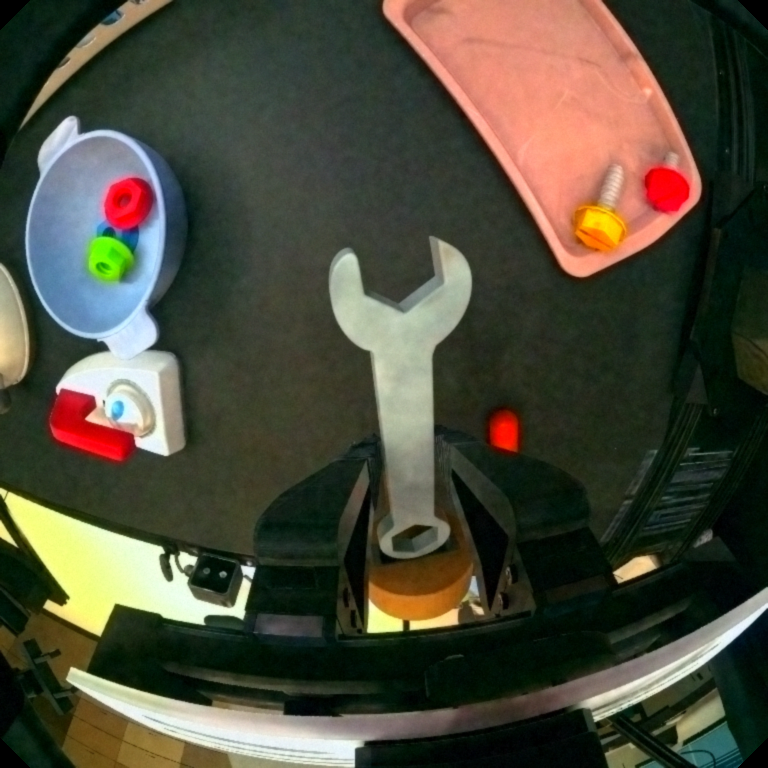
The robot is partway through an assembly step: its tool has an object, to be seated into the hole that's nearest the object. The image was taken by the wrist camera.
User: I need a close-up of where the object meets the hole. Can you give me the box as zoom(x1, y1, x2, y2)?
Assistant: zoom(320, 320, 610, 610)
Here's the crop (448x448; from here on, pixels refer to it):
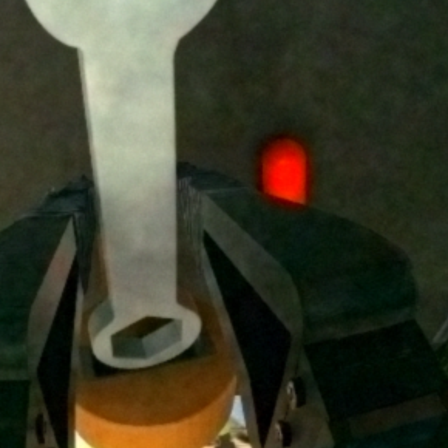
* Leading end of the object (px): (146, 355)
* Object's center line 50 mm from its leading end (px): (140, 272)
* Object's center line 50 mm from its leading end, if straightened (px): (138, 255)
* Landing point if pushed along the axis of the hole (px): (147, 360)
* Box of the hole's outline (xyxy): [88, 325, 206, 377]

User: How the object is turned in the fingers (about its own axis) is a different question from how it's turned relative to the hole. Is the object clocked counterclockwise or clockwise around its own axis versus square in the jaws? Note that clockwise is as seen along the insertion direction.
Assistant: Counterclockwise
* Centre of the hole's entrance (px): (146, 351)

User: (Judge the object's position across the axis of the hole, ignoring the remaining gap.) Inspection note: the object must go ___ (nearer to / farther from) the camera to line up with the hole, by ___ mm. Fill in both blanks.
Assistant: Farther from, 4 mm

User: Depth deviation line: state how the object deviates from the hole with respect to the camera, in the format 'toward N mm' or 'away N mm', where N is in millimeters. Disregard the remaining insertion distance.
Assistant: toward 4 mm

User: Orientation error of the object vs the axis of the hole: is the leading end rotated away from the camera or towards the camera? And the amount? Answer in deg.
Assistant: Away, 8°

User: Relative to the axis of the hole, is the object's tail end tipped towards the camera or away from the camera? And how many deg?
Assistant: Towards, 8°

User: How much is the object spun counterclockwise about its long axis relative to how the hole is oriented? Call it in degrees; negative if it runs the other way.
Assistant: 1
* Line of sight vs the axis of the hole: 39°
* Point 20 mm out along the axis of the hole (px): (143, 316)
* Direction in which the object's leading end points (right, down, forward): [0.10, 0.84, 0.54]
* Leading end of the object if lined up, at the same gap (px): (146, 346)
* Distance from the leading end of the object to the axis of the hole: 4 mm
